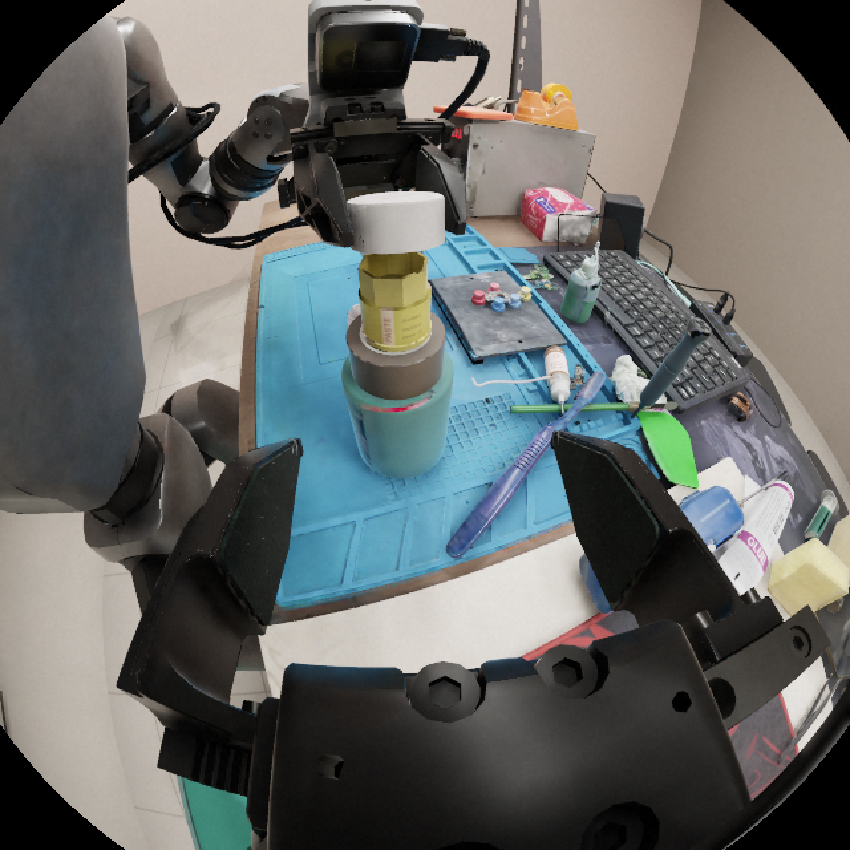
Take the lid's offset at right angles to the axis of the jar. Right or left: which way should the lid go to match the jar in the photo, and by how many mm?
Left, 1.8 mm

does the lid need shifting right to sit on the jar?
no

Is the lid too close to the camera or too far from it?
Too close

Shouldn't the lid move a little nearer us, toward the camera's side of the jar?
No

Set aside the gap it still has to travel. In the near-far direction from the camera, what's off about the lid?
It's too near the camera.

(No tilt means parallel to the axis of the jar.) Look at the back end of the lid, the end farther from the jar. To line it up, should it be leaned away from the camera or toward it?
Toward it

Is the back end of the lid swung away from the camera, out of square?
Yes
